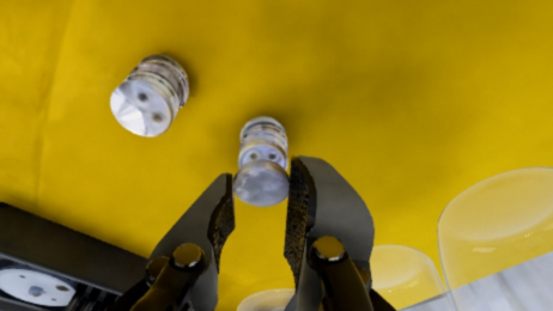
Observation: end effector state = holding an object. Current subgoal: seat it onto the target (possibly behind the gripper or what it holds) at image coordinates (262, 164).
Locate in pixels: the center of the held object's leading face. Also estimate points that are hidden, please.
(262, 178)
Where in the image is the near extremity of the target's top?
(263, 143)
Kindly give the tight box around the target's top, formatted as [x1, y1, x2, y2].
[237, 144, 288, 182]
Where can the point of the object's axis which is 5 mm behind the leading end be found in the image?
(261, 186)
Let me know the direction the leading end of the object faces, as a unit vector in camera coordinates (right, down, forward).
[0.05, -0.69, 0.72]
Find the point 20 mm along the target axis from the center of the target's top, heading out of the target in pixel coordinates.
(262, 192)
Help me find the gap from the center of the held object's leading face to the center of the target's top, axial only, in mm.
16.8 mm
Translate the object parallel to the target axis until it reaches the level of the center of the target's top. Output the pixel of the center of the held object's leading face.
(262, 155)
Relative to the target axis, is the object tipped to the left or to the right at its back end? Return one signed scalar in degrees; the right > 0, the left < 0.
-1
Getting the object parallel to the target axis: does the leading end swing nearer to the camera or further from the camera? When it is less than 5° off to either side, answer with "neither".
neither
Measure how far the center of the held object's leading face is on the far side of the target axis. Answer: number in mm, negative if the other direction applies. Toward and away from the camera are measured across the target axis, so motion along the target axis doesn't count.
-5.8
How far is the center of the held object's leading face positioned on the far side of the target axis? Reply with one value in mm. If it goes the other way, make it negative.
-5.8
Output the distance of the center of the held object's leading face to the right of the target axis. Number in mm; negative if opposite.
-0.1
